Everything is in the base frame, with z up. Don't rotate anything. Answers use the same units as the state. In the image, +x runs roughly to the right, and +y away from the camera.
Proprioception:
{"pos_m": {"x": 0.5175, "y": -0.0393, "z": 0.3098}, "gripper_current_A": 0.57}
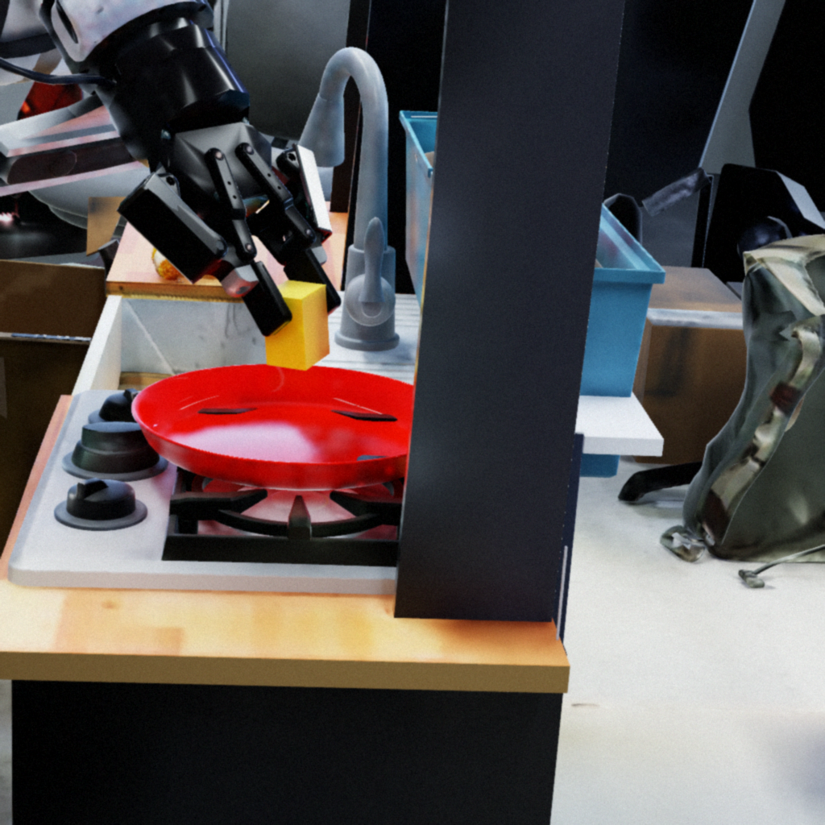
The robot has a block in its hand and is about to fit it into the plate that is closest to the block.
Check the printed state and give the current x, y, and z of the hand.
{"x": 0.5175, "y": -0.0393, "z": 0.3098}

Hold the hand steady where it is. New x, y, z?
{"x": 0.5175, "y": -0.0393, "z": 0.3098}
